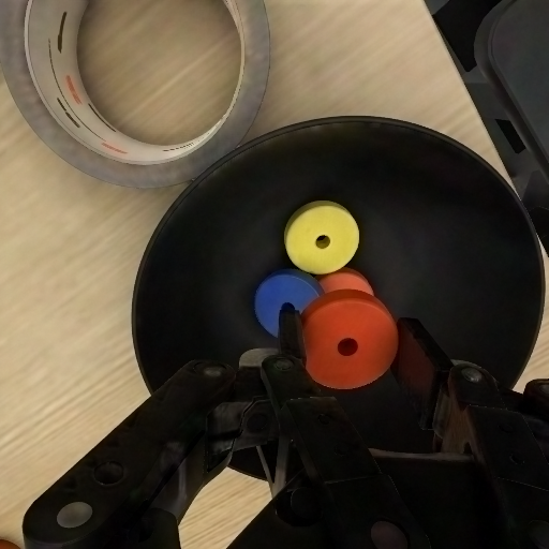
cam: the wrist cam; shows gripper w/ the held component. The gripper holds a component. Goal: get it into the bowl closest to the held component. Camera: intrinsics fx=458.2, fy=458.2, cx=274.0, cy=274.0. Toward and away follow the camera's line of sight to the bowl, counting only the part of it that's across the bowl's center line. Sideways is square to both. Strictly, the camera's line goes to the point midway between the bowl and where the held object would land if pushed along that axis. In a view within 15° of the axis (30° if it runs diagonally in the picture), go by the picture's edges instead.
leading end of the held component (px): [343, 332]
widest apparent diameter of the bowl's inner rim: 410 px
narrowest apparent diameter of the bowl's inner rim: 354 px
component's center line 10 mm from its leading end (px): [347, 346]
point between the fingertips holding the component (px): [344, 336]
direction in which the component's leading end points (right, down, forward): [-0.03, -0.36, 0.93]
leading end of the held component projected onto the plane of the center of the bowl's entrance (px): [335, 314]
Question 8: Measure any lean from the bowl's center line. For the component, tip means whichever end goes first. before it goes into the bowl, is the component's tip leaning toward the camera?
no
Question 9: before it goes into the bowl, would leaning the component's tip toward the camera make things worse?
no
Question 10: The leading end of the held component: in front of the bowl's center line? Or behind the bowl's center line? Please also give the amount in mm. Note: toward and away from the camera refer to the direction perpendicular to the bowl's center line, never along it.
in front, 10.0 mm
